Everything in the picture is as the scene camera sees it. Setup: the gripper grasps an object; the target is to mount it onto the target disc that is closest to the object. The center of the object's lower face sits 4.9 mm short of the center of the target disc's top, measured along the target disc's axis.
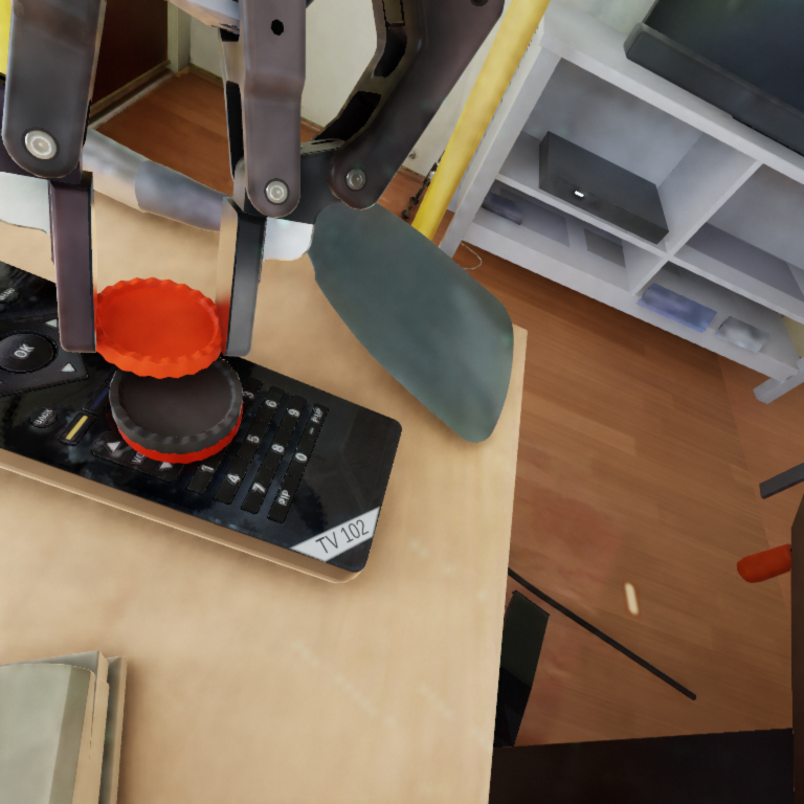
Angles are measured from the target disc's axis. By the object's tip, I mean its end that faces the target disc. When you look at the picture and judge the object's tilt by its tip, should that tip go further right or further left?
The tip should go further right.
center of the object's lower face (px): (159, 334)
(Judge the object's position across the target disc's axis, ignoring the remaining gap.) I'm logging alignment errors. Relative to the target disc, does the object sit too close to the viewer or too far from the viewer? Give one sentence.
It sits too far from the viewer.
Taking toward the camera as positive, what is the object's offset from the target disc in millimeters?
-15.1 mm
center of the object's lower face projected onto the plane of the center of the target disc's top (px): (160, 345)
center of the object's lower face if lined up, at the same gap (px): (179, 379)
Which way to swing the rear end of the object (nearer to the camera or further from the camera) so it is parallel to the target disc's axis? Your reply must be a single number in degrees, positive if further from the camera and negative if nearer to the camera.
-5
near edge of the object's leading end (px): (160, 380)
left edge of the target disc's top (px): (108, 390)
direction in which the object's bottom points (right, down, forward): [-0.38, 0.62, 0.68]
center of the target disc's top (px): (179, 389)
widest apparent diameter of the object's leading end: 135 px
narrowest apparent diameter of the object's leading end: 85 px
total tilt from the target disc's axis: 6°
